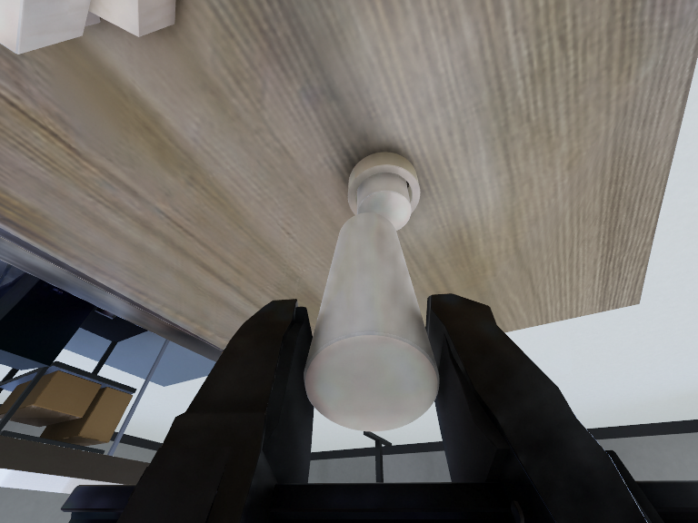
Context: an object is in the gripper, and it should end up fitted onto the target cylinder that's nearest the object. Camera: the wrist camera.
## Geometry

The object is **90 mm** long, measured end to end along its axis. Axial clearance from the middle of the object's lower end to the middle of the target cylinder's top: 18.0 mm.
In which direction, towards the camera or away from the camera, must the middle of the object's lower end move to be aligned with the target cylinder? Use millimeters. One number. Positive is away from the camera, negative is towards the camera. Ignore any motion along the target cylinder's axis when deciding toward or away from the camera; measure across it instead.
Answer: -2.4
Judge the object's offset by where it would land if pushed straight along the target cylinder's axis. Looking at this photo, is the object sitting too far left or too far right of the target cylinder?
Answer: It's sitting too far left.
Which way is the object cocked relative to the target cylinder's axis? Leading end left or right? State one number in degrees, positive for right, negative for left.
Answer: -1
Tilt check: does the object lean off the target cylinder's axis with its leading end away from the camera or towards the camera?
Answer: away
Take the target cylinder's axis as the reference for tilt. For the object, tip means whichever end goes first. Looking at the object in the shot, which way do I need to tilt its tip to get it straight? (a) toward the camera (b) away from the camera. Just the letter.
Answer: a
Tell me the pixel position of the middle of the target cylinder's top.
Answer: (383, 214)
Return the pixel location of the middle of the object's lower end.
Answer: (367, 241)
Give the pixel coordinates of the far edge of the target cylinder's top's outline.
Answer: (384, 234)
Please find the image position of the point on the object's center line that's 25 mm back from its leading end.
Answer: (368, 262)
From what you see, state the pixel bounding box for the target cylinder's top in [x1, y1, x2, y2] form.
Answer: [356, 190, 411, 234]
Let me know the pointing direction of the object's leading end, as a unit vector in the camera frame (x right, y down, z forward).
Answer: [0.05, -0.42, 0.91]
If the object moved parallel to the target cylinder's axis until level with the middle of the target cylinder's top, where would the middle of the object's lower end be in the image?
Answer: (367, 218)
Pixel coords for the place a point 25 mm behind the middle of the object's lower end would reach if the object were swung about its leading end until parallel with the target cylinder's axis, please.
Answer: (368, 280)
